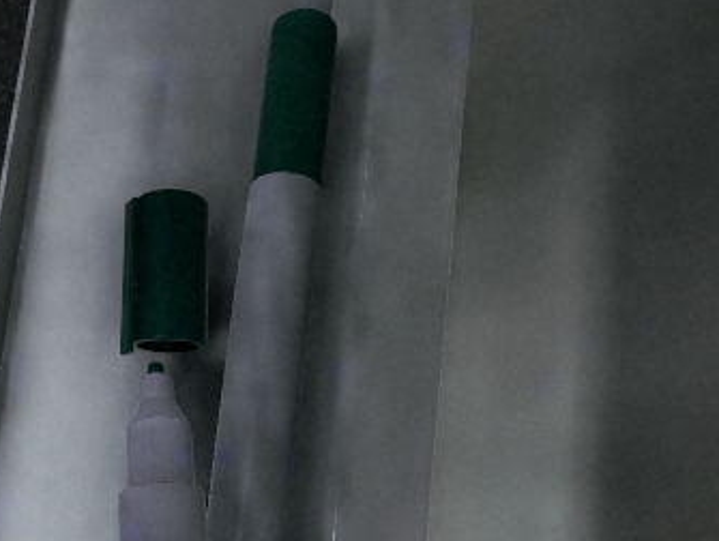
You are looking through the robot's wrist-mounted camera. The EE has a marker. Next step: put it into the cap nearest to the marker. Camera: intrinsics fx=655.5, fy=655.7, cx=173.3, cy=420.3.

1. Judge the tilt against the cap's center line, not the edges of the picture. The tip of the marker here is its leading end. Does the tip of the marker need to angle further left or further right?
Further right
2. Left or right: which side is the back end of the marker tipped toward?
Right
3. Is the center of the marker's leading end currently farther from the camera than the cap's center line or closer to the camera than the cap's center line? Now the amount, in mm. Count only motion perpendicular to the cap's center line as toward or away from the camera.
Can't tell exactly from this view: probably between 13.0 mm closer and 2.0 mm closer. I'd look again from closer, or from another side.
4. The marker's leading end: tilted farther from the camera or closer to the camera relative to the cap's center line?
Farther
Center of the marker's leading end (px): (155, 363)
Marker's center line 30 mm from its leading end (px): (161, 494)
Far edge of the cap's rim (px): (167, 352)
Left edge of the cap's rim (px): (136, 345)
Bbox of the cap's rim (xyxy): [137, 340, 198, 352]
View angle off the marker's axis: 61°
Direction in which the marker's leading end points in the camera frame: [-0.05, -0.91, 0.40]
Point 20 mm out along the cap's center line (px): (165, 434)
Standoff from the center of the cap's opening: 4.7 mm
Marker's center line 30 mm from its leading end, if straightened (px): (150, 501)
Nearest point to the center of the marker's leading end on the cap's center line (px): (167, 366)
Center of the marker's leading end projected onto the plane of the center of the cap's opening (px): (155, 342)
